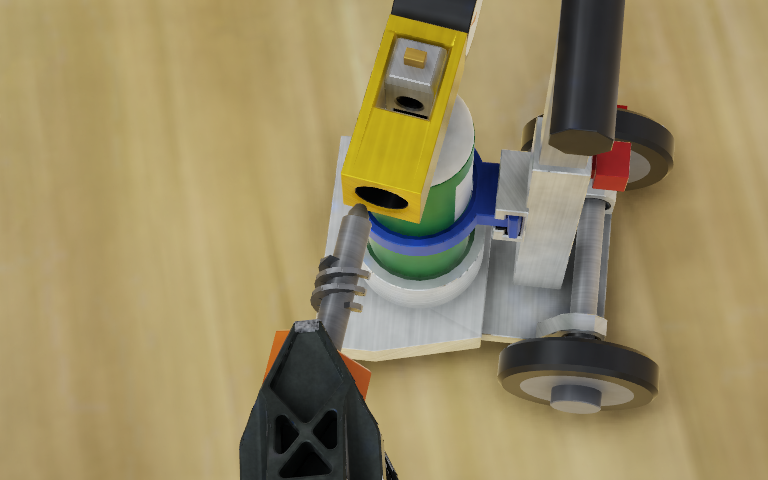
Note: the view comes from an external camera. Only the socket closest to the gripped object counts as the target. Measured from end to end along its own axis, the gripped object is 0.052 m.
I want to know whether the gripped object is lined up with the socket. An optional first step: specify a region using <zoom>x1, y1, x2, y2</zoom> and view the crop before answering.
<zoom>250, 120, 480, 350</zoom>
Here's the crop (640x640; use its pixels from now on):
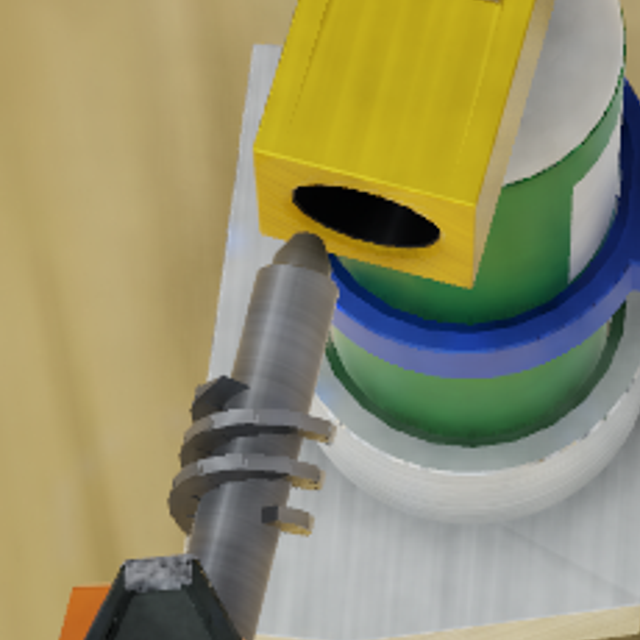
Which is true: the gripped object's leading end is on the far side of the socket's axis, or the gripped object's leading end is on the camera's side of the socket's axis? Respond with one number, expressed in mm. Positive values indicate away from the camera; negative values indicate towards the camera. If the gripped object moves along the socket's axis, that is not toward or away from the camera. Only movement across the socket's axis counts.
-0.9
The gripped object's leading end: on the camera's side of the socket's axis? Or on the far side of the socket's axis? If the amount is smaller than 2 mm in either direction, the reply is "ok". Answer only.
ok
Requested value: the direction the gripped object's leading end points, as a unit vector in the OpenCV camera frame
[0.22, -0.90, 0.37]
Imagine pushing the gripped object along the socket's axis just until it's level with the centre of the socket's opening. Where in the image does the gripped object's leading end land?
x=319, y=202
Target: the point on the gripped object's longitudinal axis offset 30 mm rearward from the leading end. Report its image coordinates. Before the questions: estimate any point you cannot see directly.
x=226, y=570
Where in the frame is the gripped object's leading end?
x=309, y=236
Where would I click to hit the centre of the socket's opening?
x=364, y=220
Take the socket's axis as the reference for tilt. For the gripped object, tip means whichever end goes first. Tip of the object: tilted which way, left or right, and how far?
3° to the left
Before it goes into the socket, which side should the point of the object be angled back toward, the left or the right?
It should be angled back toward the right.
